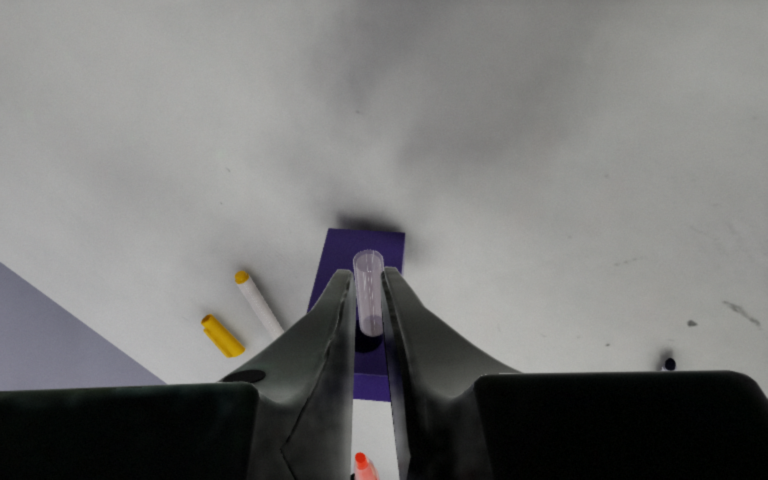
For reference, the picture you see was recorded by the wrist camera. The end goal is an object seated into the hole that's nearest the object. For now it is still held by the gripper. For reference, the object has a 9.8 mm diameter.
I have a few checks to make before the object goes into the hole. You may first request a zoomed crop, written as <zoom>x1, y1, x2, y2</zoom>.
<zoom>320, 230, 470, 380</zoom>
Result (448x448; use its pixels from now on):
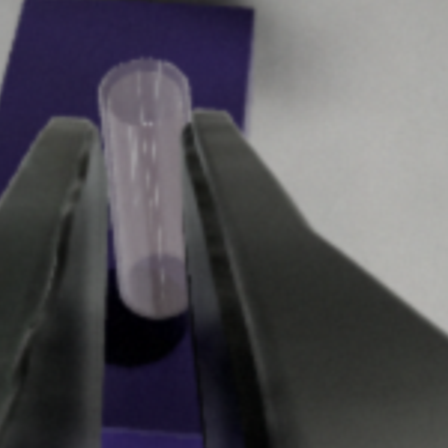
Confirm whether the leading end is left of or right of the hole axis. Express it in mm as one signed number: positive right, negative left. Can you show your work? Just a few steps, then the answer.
Leading end at (159, 283), hole at (131, 314)
Gap along the axis ≈ 5.3 mm
Pushed straight in, it lands at (161, 307)
Its miss has a component of 30.4 px right
Scale that way ≈ 8.17 px/mm
Offset = 30.4 / 8.17 = 3.7 mm
So: 3.7
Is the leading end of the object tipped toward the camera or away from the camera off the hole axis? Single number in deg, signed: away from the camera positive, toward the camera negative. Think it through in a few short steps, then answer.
If it were straight, the object would be seen about 34° from end-on
It's seen about 34° from end-on
Its rear end leans 34 - 34 = 0°
So: 0
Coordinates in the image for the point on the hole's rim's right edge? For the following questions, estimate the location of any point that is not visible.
(189, 309)
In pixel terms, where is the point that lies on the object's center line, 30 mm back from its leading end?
(146, 120)
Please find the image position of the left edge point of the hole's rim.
(72, 319)
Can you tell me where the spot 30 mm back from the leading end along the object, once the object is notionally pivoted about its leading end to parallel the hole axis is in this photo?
(150, 122)
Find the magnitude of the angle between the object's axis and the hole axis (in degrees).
1°
